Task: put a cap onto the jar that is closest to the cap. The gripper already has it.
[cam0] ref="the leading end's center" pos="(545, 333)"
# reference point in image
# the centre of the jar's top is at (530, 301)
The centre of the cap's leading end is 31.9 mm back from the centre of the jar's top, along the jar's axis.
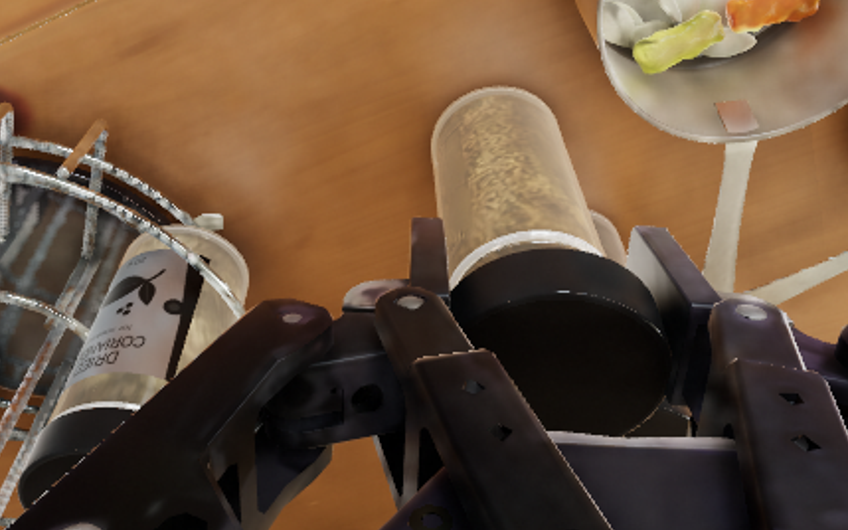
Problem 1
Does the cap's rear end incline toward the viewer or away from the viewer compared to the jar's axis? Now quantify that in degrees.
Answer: 2° toward
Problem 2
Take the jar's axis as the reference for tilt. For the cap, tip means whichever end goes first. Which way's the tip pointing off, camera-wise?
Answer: Away from the camera.
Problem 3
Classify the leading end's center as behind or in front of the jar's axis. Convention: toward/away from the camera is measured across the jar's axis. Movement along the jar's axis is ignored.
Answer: In front
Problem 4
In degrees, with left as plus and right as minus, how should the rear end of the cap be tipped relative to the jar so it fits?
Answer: -4°
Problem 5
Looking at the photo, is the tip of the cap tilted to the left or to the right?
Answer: To the right.
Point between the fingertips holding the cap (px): (533, 258)
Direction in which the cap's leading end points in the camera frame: [0.04, -0.56, 0.82]
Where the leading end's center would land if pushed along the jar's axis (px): (521, 233)
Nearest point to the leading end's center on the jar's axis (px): (553, 404)
